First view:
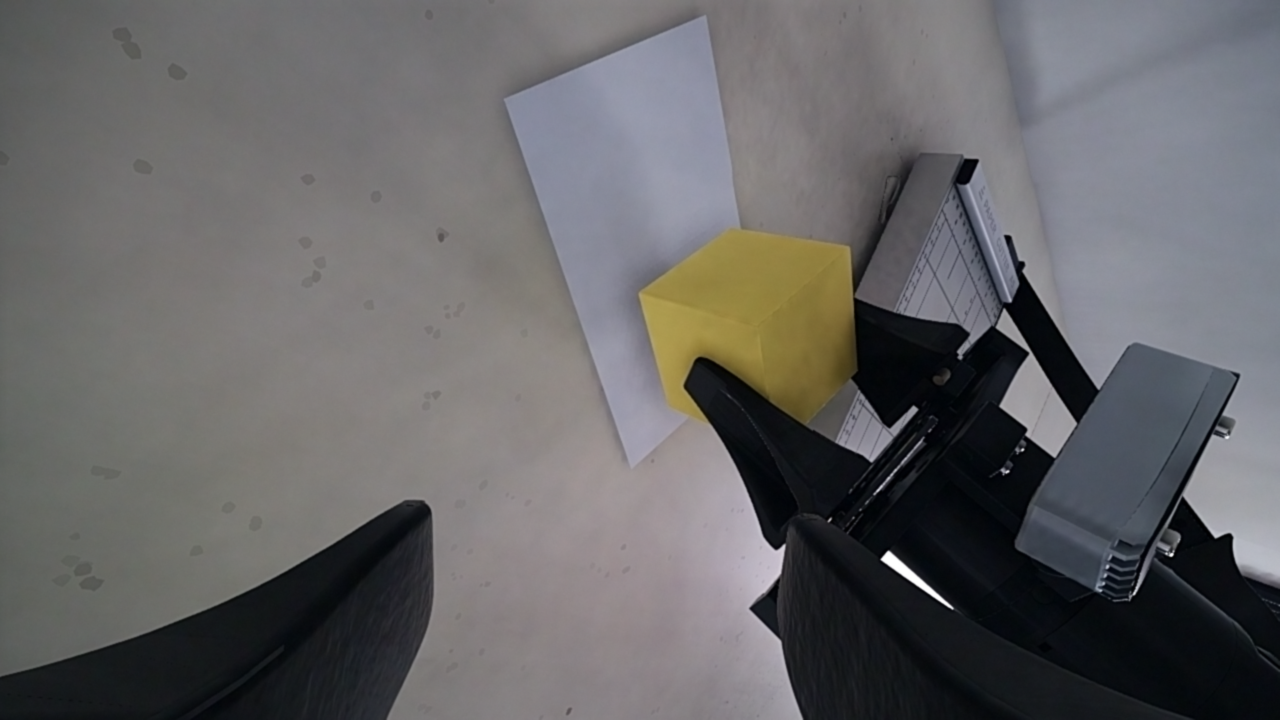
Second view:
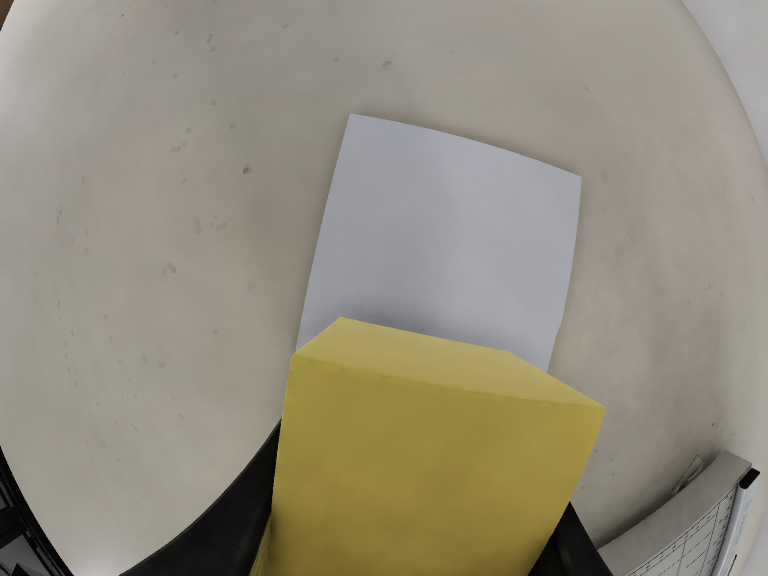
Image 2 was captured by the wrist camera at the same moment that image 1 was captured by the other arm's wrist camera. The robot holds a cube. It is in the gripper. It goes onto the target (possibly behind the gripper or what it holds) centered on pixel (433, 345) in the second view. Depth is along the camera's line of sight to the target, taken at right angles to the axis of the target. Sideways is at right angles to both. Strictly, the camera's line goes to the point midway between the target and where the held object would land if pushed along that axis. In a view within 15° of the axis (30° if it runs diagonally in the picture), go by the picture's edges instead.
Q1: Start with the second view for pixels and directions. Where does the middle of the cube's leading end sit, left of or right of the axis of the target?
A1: Left

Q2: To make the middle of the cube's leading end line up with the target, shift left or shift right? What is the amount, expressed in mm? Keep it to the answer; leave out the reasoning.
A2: Right, 18.1 mm
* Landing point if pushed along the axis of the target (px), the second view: (404, 398)
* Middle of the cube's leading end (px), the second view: (407, 416)
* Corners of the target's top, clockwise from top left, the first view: (503, 99), (705, 11), (763, 351), (630, 469)
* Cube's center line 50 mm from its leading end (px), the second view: (421, 503)

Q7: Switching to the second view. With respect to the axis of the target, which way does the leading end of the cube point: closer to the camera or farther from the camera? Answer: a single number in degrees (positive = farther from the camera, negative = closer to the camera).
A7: -1
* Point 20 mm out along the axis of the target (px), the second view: (441, 356)

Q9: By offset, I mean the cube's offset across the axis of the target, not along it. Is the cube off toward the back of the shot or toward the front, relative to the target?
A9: Toward the back

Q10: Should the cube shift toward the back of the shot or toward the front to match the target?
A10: Toward the front
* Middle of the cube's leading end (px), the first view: (698, 317)
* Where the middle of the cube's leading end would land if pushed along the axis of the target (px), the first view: (667, 308)
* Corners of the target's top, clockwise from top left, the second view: (349, 114), (582, 175), (492, 528), (274, 494)
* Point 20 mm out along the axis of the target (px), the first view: (699, 263)
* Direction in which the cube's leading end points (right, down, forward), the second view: [0.00, -0.02, 1.00]
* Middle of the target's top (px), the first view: (665, 256)
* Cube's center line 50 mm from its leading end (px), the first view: (794, 345)

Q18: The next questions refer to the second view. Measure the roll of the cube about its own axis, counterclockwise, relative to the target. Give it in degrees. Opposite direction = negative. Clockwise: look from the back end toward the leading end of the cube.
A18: 0

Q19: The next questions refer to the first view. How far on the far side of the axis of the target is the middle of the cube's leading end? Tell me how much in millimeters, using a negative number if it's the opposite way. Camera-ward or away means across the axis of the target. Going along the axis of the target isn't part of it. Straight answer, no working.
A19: 9.8

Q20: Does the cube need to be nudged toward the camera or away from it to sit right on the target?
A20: Toward it
